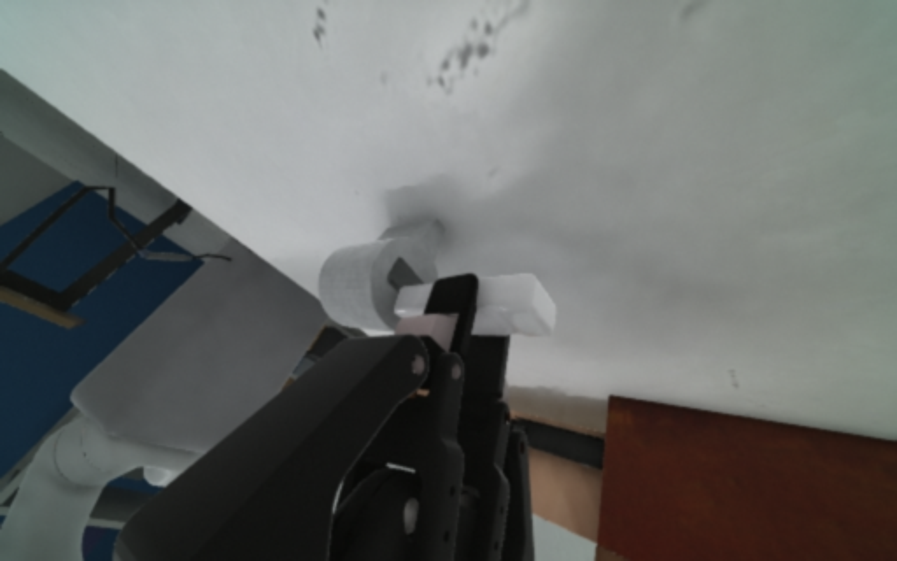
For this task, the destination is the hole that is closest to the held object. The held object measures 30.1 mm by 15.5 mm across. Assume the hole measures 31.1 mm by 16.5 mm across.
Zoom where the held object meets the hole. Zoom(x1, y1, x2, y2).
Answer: zoom(330, 170, 600, 440)
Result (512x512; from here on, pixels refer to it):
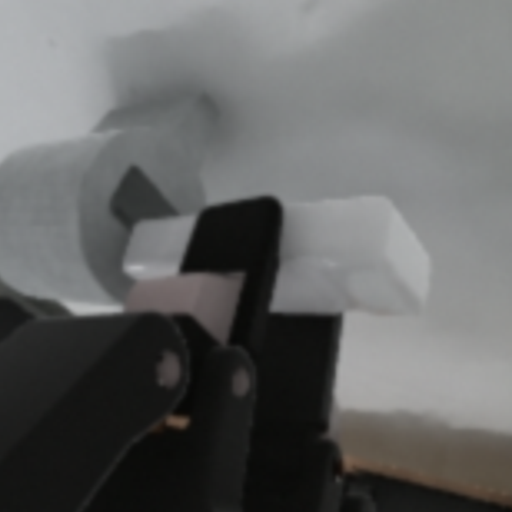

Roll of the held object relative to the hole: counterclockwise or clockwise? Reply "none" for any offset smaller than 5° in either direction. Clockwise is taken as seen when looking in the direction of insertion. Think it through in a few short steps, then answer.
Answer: Across its leading end, its midline runs from (151, 291) to (166, 244)
Matched to the hole, that would run from (149, 289) to (169, 246)
So it's rolled about 9° counterclockwise
Final answer: counterclockwise

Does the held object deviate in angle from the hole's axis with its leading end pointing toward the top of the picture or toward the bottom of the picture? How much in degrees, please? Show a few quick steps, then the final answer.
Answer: Leading end at (159, 267)
50 mm back along its center line: (320, 261)
If it were straight, that would be at (319, 276)
The difference has a component of 14.2 px toward the top of the picture
At about 4.41 px/mm, that's 14.2 / 4.41 = 3.2 mm
Its rear end leans asin(3.2 / 50) = 4° that way, so its leading end points toward the bottom of the picture
Final answer: down, 4°

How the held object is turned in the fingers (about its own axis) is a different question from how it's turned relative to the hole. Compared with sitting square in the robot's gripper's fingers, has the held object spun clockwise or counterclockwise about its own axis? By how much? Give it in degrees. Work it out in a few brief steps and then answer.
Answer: Across its leading end, its midline runs from (151, 291) to (166, 244)
Square in the fingers, that would run from (149, 289) to (169, 246)
So it's rolled about 9° counterclockwise
Final answer: counterclockwise, 9°

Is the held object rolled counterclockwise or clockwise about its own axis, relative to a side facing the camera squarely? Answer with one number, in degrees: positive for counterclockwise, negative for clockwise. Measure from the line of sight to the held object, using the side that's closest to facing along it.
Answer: -26
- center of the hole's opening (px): (151, 218)
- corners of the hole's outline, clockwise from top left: (133, 160), (191, 228), (169, 272), (105, 206)
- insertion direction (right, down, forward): [-0.80, 0.02, 0.60]
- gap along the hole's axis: 3.3 mm
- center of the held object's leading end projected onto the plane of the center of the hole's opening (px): (150, 266)
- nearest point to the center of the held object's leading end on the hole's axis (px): (160, 218)
